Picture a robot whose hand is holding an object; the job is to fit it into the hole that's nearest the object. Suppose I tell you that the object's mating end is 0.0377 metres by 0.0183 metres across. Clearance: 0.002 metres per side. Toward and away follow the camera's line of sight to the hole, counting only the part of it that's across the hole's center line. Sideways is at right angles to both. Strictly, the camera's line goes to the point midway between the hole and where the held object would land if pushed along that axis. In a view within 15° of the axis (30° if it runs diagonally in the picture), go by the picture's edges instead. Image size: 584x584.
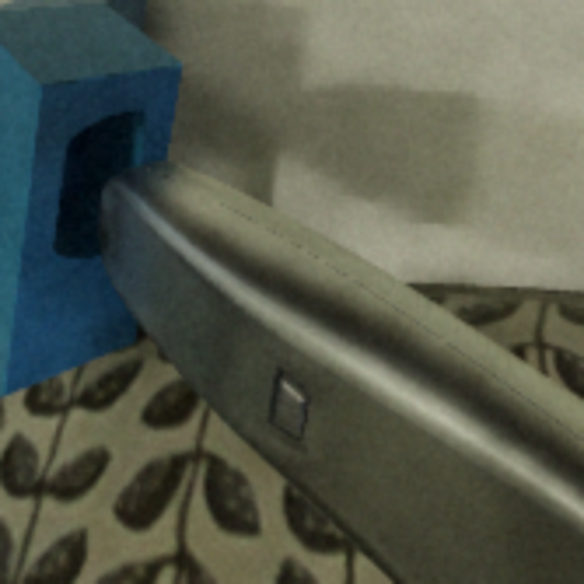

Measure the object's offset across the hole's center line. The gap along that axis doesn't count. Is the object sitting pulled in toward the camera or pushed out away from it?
Pushed out away from the camera, 5.0 mm.
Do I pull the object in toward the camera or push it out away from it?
Pull it in toward the camera, 5.0 mm.
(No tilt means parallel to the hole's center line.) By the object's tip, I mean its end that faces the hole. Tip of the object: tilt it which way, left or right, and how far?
6° to the right
